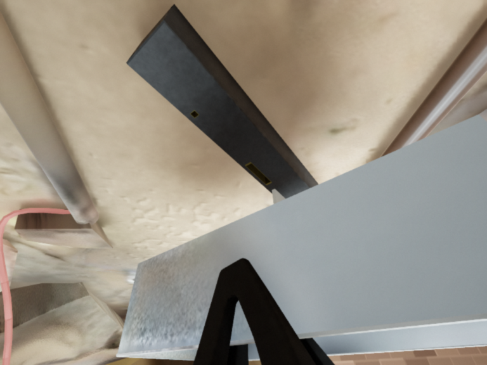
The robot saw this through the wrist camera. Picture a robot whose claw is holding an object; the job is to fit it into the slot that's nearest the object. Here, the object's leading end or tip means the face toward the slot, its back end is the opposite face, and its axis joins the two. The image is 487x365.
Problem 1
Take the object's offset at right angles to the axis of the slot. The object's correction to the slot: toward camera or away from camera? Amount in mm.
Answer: Toward camera, 15.6 mm.

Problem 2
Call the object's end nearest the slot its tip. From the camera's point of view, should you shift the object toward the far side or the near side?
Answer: The near side

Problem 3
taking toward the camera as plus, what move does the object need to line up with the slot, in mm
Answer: +15.6 mm

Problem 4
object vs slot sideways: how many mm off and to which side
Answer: 14.1 mm, right
